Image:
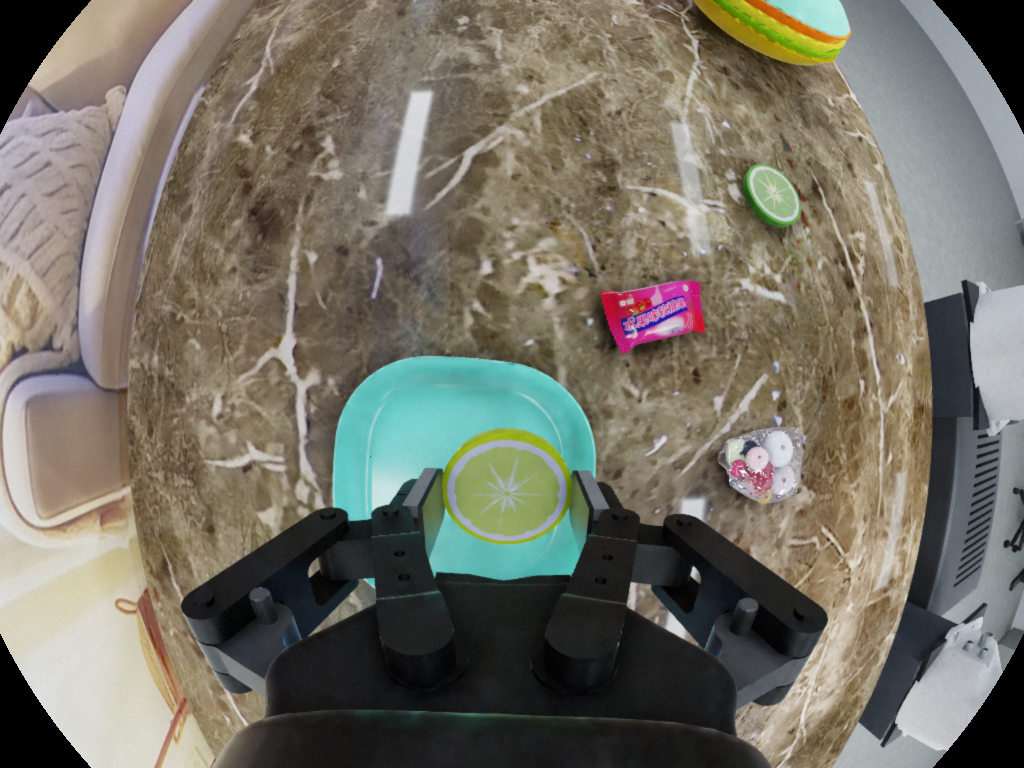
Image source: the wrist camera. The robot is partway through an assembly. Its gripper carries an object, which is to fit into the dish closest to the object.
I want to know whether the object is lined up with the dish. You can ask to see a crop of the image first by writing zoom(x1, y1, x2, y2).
zoom(220, 130, 800, 710)
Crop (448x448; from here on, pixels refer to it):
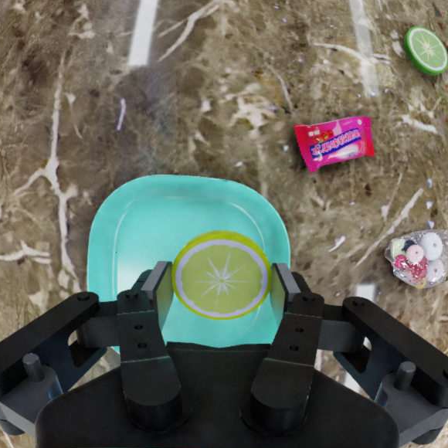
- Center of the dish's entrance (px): [183, 281]
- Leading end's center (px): [221, 273]
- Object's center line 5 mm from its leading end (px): [221, 277]
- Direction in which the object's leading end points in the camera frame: [0.01, -0.27, 0.96]
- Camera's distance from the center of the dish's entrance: 19.4 cm
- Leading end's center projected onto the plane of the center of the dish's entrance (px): [222, 264]
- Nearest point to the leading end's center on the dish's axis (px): [176, 292]
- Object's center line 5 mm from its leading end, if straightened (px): [221, 275]
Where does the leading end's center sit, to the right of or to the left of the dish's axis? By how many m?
0.0244 m right
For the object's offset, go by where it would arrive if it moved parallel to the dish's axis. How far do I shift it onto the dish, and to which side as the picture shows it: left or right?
24.4 mm to the left
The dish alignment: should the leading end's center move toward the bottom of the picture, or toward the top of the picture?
Down
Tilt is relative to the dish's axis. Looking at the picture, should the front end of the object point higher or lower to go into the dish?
lower
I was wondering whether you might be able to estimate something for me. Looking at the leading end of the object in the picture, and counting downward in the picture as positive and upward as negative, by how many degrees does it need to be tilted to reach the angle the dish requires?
+19°
